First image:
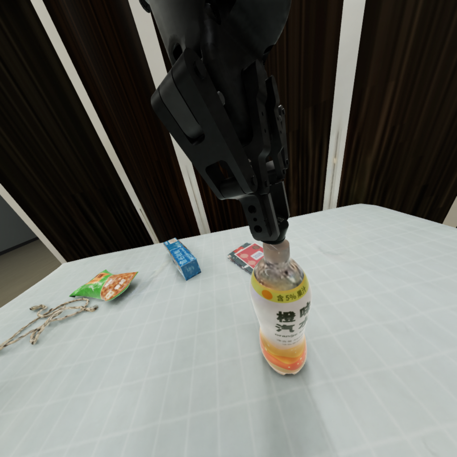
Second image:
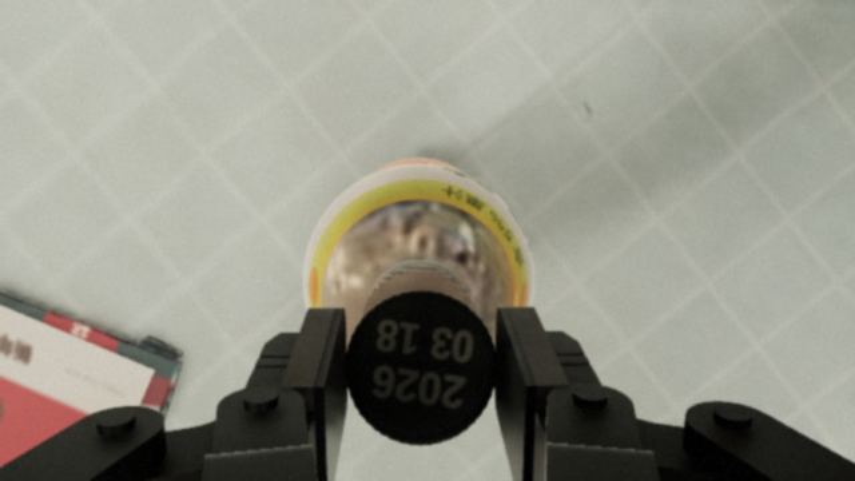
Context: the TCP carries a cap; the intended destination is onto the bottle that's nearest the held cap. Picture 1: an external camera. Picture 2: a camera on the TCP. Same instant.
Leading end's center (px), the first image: (268, 234)
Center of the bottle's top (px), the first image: (275, 243)
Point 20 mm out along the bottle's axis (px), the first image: (274, 225)
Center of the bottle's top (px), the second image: (419, 328)
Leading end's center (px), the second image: (420, 368)
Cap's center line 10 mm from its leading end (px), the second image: (421, 366)
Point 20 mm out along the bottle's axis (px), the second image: (419, 351)
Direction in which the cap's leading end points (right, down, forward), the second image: [-0.02, 0.20, 0.98]
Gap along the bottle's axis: 9.9 mm
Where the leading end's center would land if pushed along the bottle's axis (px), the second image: (420, 356)
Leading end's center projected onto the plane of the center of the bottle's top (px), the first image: (269, 242)
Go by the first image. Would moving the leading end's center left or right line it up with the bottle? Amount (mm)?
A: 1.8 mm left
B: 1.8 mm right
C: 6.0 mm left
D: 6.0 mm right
D
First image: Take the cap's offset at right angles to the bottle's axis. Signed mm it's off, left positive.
6.0 mm
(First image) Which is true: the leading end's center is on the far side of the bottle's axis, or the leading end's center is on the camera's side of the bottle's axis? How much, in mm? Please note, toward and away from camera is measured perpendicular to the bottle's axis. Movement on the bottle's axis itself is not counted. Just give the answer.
Far side, 1.8 mm
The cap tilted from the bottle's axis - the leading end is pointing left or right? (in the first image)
Left
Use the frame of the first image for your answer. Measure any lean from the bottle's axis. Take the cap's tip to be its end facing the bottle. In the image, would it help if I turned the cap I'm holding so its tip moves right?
Yes
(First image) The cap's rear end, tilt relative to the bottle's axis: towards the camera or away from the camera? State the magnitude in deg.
Towards, 6°
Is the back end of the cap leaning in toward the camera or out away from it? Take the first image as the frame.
toward
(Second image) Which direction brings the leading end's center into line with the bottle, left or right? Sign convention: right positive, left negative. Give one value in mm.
-0.3
